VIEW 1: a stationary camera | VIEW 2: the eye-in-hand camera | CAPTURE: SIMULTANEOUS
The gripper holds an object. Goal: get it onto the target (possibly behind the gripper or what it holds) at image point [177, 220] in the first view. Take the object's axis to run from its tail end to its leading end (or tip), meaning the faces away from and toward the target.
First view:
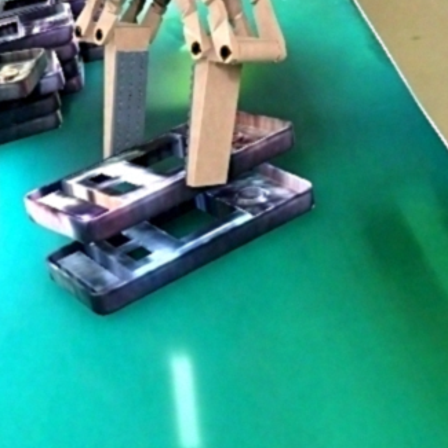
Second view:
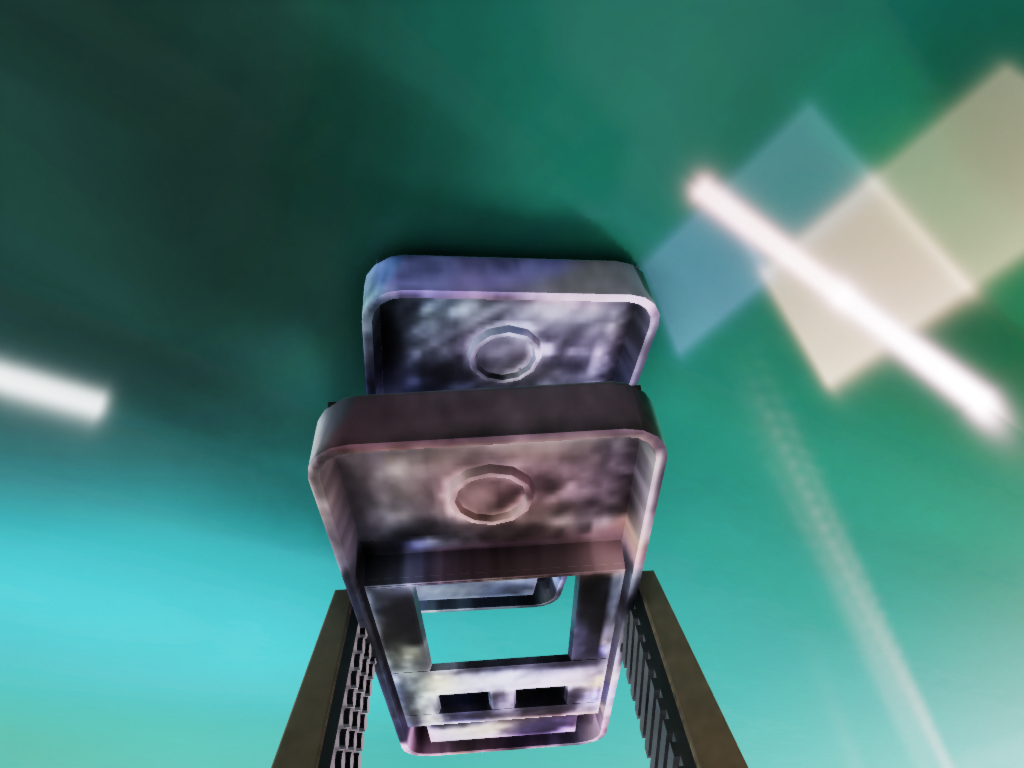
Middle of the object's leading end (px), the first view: (163, 182)
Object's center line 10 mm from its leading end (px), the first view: (160, 163)
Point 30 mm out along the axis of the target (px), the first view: (165, 168)
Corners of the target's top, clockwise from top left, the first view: (38, 256), (247, 154), (319, 184), (94, 299)
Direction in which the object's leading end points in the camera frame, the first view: [0.22, 0.91, 0.36]
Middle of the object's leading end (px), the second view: (496, 592)
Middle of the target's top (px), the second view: (488, 498)
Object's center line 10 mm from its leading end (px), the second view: (498, 634)
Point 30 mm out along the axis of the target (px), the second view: (500, 615)
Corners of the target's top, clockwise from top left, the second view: (357, 290), (672, 296), (557, 608), (380, 617)
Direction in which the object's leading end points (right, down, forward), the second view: [-0.07, -0.68, 0.73]
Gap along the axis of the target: 23.4 mm
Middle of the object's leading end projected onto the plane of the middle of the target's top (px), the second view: (488, 504)
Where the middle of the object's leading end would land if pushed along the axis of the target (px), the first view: (173, 223)
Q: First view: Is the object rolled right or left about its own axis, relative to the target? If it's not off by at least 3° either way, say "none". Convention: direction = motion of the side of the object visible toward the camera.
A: Right
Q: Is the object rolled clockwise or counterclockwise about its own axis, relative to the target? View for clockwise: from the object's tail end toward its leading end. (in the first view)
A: Counterclockwise
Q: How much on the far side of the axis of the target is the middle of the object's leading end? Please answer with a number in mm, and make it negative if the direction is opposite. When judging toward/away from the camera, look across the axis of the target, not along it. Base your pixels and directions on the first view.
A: -1.4
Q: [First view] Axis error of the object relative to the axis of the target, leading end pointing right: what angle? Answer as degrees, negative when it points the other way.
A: -2
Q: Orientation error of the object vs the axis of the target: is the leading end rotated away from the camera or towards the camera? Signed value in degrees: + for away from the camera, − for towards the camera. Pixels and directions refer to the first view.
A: -4
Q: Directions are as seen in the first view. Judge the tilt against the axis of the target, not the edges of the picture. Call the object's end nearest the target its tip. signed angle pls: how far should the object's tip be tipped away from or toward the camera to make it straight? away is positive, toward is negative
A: +4°
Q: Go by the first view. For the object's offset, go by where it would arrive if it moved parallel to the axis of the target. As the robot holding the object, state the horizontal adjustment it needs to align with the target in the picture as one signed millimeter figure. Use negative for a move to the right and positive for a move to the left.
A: -2.4 mm
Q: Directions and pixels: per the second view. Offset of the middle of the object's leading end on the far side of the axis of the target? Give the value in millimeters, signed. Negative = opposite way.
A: 2.7
